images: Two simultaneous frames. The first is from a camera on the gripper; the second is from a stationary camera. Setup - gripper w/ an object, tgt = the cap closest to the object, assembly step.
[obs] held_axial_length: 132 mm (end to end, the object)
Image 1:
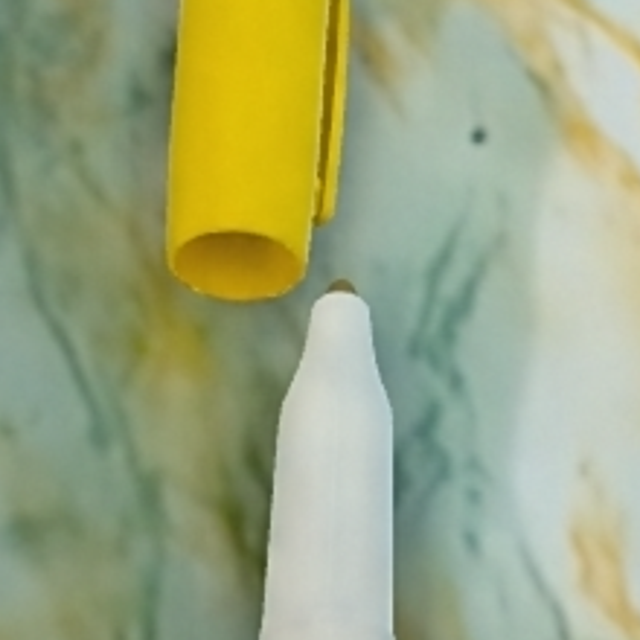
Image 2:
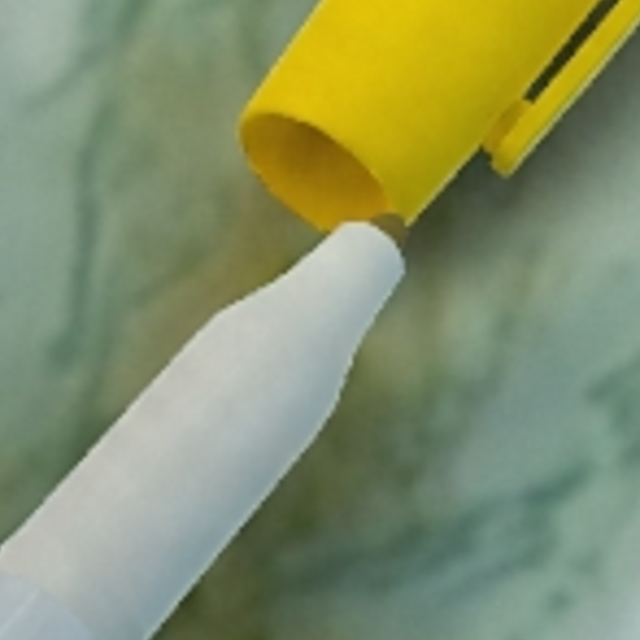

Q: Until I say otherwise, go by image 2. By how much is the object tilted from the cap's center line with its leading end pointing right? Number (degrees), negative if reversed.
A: 2
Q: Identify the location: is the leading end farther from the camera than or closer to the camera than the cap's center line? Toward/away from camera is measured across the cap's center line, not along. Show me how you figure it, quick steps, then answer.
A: Image 2: leading end at (400, 217), cap at (318, 177)
Image 1: leading end at (342, 280), cap at (236, 266)
Let g be the gap along the axis, d the offset away from image 2's camera, and s the offset to the right in image 2
s ≈ 4.7 mm
In image 2 it looks -1.0 mm out along the axis: 0.89 g + 0.45 d = -1.0
In image 1 it looks 7.9 mm across the axis (right is positive): -0.6 d + 0.8 s = 7.9
Solving: g = 2.4 mm, d = -6.9 mm
=> closer
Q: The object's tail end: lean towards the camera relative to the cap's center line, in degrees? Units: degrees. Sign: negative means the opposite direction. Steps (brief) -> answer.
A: If it were straight, the object would be seen about 63° from end-on
It's seen about 61° from end-on
Its tail end leans 63 - 61 = 2° closer to the camera, so its leading end points farther from the camera
=> 2
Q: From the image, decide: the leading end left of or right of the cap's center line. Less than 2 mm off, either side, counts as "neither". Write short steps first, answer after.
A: Leading end at (400, 217), cap at (318, 177)
Gap along the axis ≈ 2.3 mm
Pushed straight in, it lands at (424, 187)
Its miss has a component of 89.1 px right
Scale that way ≈ 18.89 px/mm
Offset = 89.1 / 18.89 = 4.7 mm
=> right
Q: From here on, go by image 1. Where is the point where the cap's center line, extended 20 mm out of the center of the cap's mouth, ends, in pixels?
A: (219, 502)
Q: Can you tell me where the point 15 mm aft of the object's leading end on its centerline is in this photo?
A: (334, 452)
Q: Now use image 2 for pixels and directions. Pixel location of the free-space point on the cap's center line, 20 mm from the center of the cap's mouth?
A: (106, 444)
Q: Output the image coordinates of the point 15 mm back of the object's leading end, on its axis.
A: (236, 408)
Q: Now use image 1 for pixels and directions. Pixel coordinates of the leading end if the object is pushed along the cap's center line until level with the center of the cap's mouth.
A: (343, 254)
